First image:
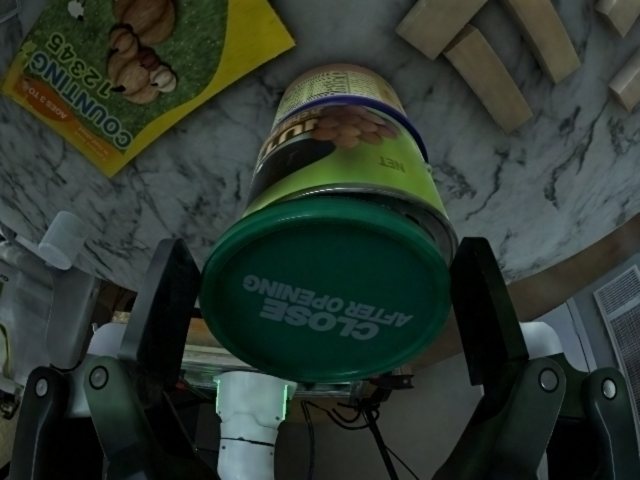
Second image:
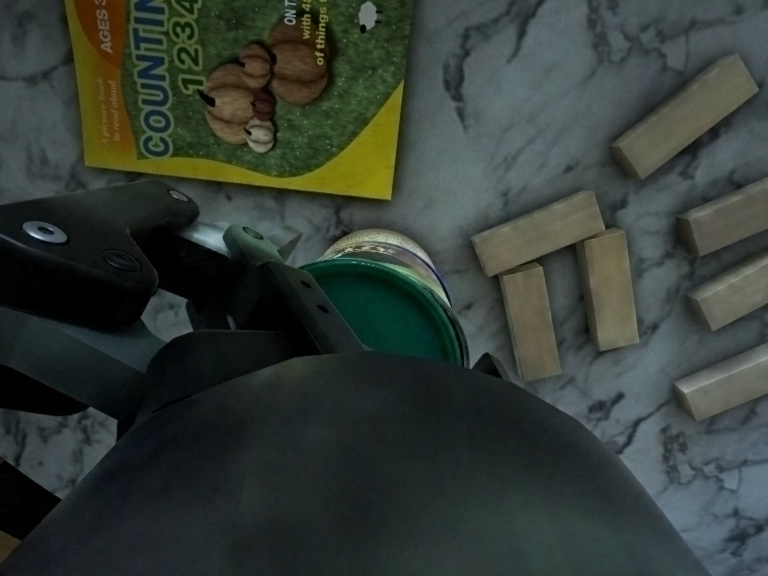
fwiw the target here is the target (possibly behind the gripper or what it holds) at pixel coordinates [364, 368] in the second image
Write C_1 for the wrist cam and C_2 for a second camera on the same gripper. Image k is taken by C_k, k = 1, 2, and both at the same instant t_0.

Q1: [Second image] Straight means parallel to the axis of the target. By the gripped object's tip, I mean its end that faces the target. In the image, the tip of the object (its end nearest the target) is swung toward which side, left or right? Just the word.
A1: left
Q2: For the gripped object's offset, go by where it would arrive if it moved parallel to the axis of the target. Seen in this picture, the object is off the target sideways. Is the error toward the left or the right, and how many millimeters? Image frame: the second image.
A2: Toward the left, 7.4 mm
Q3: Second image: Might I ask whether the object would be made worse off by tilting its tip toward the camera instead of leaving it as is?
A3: No
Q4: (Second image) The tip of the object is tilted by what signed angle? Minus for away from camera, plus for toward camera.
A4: -11.7°
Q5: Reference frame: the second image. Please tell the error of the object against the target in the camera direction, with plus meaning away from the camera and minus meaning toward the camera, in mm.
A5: -2.7 mm
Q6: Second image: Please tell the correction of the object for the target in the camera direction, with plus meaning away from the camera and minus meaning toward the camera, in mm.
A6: +2.7 mm
